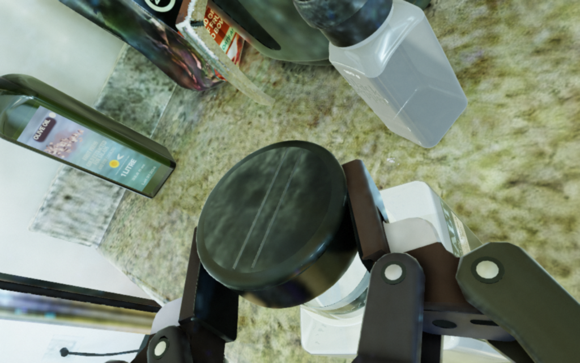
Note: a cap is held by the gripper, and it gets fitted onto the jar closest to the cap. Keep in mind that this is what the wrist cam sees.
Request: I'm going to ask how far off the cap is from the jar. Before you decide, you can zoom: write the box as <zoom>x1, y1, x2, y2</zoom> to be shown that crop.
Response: <zoom>190, 100, 440, 350</zoom>
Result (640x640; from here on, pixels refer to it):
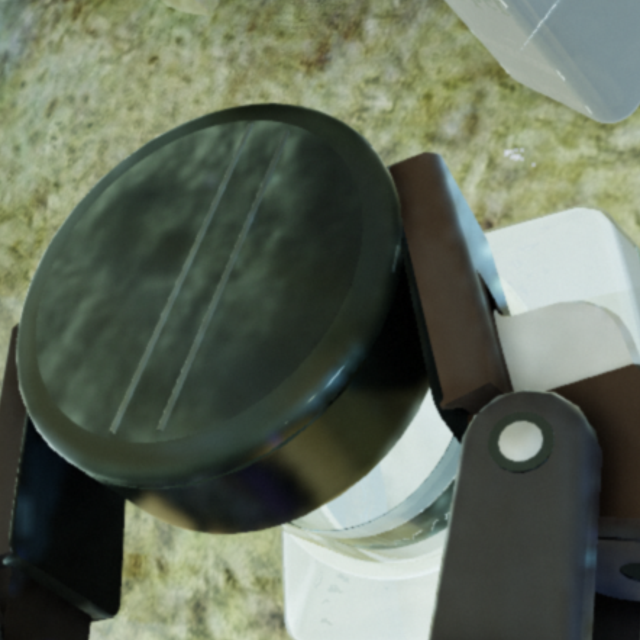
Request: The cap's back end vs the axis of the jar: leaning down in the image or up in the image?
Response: up
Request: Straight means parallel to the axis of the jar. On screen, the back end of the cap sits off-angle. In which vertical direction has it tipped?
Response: Up
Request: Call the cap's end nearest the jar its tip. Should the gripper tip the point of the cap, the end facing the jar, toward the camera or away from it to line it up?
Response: Toward the camera
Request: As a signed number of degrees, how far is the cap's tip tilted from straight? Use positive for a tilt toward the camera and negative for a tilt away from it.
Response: -3.6°
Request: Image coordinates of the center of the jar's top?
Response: [332, 374]
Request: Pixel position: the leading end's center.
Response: [258, 339]
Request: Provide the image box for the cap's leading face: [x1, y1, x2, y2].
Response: [94, 181, 447, 534]
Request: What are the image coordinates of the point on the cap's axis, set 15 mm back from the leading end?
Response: [206, 283]
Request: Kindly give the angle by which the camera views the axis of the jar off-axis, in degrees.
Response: 37.0°
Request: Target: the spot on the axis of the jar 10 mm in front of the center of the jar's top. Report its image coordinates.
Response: [295, 357]
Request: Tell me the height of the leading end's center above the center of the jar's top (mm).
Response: 19.2 mm
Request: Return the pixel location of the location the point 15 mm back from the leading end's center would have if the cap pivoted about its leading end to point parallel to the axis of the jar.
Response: [187, 305]
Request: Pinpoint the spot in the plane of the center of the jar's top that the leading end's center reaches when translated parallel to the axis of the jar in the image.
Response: [333, 374]
